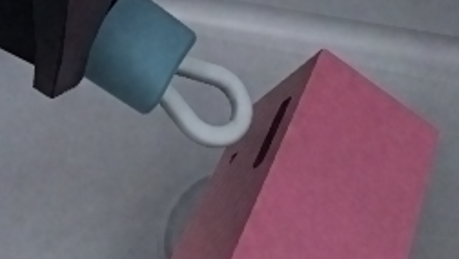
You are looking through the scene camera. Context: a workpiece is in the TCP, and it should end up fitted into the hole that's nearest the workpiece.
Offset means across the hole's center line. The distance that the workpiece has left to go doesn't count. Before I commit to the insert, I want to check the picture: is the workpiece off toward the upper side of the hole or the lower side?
It's off toward the lower side in the picture.

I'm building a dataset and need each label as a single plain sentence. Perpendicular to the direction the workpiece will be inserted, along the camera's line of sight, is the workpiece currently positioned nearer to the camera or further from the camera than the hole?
It is positioned nearer to the camera.

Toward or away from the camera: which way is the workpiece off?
Toward the camera
